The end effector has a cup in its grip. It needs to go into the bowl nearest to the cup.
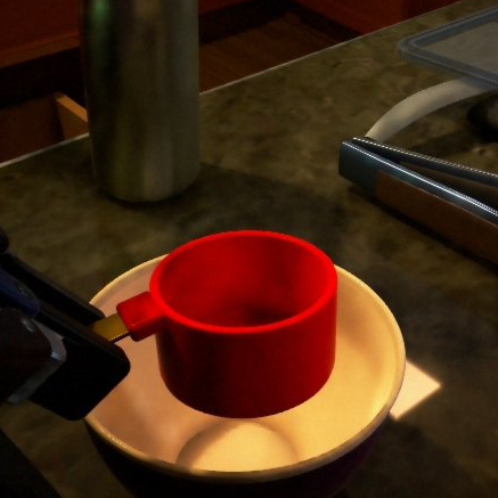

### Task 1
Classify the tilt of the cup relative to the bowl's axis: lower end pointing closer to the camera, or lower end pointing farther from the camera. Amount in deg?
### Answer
closer, 6°

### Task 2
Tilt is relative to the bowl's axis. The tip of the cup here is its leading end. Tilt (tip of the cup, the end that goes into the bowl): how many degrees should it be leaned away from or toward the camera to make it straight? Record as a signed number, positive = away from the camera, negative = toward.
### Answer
6°

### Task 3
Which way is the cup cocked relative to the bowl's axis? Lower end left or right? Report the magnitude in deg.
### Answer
right, 3°

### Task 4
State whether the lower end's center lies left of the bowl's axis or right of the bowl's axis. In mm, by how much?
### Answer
right, 3 mm

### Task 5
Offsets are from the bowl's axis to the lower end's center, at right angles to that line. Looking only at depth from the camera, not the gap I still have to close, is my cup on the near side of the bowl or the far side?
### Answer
It's on the near side.

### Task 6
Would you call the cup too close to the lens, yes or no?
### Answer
Yes
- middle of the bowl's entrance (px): (239, 343)
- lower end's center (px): (248, 366)
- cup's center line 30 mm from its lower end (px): (244, 282)
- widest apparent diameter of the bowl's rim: 327 px
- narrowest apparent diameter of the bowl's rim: 223 px
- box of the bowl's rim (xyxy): [72, 246, 398, 470]
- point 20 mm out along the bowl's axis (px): (240, 298)
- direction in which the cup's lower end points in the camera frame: [-0.02, 0.87, 0.50]

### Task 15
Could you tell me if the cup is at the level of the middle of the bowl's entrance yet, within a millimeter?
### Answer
no
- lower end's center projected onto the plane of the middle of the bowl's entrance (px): (247, 414)
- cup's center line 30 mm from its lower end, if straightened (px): (249, 289)
